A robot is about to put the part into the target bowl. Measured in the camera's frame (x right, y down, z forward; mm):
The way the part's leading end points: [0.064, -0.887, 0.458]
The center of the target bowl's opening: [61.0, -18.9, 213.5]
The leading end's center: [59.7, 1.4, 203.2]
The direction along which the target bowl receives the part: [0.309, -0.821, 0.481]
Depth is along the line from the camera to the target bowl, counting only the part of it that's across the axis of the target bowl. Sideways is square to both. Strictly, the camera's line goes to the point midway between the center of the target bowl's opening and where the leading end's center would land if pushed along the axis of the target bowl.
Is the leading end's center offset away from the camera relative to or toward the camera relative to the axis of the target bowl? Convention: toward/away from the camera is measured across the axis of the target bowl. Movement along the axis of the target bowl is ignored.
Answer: Away
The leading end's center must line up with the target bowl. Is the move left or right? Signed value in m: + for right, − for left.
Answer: -0.0055
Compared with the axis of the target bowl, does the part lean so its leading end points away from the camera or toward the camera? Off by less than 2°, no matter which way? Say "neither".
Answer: Toward
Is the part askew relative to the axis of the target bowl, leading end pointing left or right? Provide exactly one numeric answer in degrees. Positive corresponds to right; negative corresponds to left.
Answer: -14
